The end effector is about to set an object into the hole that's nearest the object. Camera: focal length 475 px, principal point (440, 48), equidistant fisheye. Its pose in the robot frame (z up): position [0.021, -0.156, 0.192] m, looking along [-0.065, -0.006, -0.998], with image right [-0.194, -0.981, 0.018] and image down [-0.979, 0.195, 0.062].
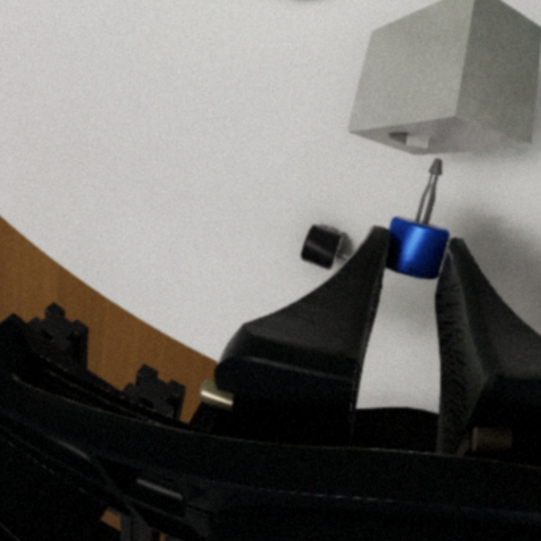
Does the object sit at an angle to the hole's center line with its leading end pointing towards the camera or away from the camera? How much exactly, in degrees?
6 degrees towards

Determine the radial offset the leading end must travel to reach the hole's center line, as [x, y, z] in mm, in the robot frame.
[4.2, 6.3, 2.9]

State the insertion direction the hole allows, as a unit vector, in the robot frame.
[0.82, -0.35, -0.46]

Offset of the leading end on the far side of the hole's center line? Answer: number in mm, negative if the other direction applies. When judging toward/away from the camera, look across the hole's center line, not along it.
4

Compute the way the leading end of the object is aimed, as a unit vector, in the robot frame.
[0.83, -0.43, -0.35]

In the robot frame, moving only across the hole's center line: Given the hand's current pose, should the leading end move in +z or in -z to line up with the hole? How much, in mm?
3 mm +z

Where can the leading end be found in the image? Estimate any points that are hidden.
(438, 158)

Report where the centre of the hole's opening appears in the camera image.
(416, 140)

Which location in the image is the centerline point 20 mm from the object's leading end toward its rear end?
(421, 224)

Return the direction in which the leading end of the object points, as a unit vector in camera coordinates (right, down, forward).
[0.25, -0.92, 0.30]

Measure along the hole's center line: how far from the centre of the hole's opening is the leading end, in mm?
3 mm

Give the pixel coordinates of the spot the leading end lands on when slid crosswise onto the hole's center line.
(414, 152)

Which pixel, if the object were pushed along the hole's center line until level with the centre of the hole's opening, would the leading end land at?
(440, 147)
